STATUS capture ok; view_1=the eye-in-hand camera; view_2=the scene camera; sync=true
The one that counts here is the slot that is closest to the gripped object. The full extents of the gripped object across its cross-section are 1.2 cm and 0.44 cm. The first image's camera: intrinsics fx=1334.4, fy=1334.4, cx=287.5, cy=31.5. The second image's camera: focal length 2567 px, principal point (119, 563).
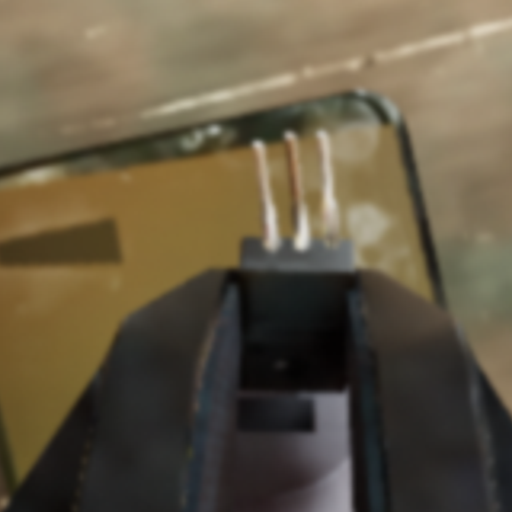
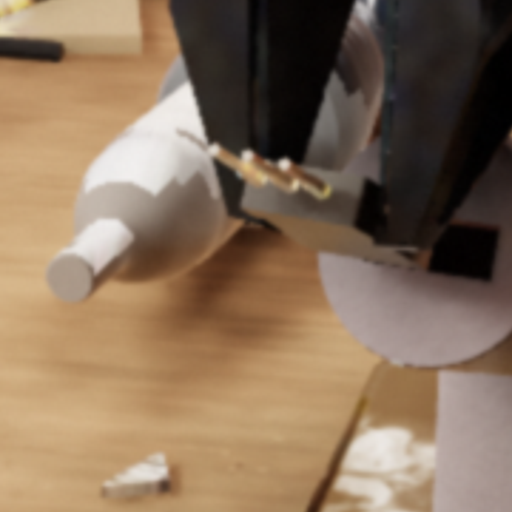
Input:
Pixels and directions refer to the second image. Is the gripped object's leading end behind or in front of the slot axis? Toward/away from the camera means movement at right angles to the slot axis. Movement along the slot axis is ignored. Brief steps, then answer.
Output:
The second image: leading end at (374, 237), slot at (430, 244)
The first image: leading end at (289, 375), slot at (254, 414)
Let g be the gap along the axis, d the offset away from the second image's camera, and s the offset downward in the second image
s ≈ 0.4 mm
In the second image it looks 5.1 mm out along the axis: 0.35 g + 0.94 d = 5.1
In the first image it looks 3.9 mm out along the axis: 0.74 g - 0.05 d + 0.67 s = 3.9
Solving: g = 5.1 mm, d = 3.5 mm
Final answer: Behind
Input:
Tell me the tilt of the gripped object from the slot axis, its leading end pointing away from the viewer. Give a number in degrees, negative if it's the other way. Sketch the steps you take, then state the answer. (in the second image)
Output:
Leading end at (374, 237)
30 mm back along its center line: (253, 156)
If it were straight, that would be at (238, 210)
The difference has a component of 2.1 px toward the viewer
At about 11.29 px/mm, that's 2.1 / 11.29 = 0.2 mm
Its tail end leans asin(0.2 / 30) = 0° that way
Final answer: 0
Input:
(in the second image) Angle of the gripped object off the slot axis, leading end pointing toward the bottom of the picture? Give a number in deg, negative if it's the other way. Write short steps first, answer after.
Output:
Leading end at (374, 237)
30 mm back along its center line: (253, 156)
If it were straight, that would be at (238, 210)
The difference has a component of 55.8 px toward the top of the picture
At about 12.58 px/mm, that's 55.8 / 12.58 = 4.4 mm
Its tail end leans asin(4.4 / 30) = 8° that way, so its leading end points toward the bottom of the picture
Final answer: 8
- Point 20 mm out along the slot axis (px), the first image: (255, 256)
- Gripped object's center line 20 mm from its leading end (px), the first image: (289, 231)
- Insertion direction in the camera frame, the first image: [-0.01, 0.90, 0.44]
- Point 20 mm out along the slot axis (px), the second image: (349, 227)
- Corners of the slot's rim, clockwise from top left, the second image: (372, 207), (500, 226), (490, 281), (363, 261)
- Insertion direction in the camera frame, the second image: [0.45, -0.04, 0.89]
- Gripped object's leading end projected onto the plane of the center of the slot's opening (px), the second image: (394, 241)
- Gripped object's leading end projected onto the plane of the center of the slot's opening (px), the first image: (288, 413)
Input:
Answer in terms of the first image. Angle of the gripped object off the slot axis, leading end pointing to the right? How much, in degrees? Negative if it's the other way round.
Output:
1
